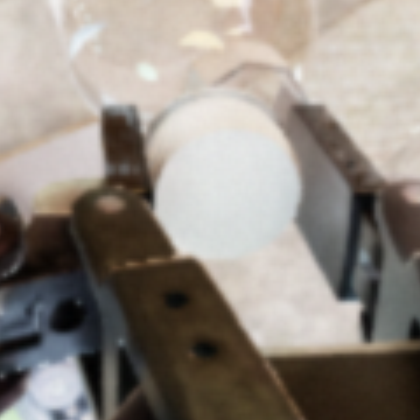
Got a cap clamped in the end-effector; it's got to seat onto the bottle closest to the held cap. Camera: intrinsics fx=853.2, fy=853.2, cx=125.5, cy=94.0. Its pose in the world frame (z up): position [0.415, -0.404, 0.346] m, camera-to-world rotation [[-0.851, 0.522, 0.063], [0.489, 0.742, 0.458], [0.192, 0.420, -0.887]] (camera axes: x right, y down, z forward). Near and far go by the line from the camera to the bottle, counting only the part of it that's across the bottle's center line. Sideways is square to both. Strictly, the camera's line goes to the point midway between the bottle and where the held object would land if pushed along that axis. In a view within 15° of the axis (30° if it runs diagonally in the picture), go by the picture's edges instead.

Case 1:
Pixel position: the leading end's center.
(213, 158)
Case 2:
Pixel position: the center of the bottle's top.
(252, 115)
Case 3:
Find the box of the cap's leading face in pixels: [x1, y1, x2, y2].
[137, 87, 288, 225]
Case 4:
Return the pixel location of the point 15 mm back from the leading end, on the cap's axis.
(226, 194)
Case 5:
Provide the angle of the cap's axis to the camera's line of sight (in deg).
28 degrees
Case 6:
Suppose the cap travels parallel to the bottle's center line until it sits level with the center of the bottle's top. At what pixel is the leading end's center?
(206, 146)
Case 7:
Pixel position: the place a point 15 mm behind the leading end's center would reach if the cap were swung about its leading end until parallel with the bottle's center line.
(236, 198)
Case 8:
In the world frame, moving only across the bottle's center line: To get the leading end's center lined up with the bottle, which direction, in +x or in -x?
-x
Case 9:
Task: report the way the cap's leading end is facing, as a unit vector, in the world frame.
[-0.07, 0.11, -0.99]
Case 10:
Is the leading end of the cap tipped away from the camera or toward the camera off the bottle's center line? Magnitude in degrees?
Away, 7 degrees
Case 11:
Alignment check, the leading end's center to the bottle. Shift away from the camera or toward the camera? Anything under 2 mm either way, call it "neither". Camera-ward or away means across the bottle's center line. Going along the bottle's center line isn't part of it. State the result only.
neither
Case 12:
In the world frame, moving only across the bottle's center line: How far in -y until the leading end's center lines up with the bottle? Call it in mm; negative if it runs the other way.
0.7
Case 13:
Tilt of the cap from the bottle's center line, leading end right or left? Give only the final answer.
Right
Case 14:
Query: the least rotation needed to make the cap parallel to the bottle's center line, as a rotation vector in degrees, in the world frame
[-7, -4, 0]
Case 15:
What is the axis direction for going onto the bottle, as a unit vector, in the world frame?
[0.00, 0.00, -1.00]
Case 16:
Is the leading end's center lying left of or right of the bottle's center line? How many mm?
Left, 11.3 mm
